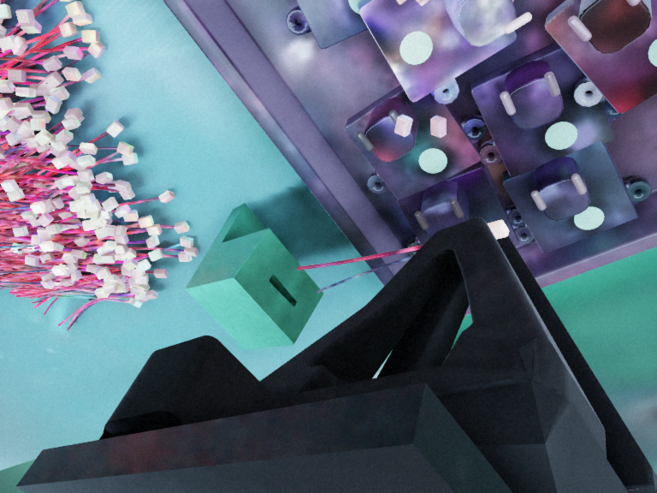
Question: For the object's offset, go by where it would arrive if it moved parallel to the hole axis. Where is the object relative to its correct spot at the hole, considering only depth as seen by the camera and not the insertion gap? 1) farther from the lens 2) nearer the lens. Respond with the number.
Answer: 2
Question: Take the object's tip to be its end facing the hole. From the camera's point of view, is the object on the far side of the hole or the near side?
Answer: The near side
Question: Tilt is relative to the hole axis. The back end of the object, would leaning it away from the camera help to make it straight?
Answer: No
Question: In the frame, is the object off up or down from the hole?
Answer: up
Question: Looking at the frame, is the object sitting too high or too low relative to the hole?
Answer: Too high
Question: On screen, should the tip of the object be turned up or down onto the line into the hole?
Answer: up
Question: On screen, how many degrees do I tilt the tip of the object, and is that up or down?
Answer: 2°, up
